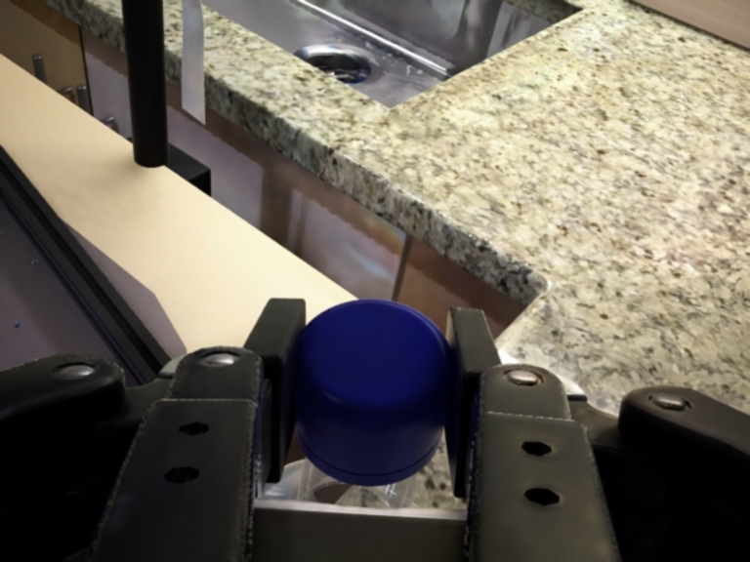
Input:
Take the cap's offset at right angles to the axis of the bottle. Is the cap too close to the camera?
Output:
No.
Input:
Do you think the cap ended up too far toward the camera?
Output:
No
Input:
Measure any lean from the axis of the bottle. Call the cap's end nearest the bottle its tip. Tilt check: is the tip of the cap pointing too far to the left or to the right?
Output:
right
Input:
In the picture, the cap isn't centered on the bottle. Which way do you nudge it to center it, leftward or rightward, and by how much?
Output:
Rightward, 0.8 mm
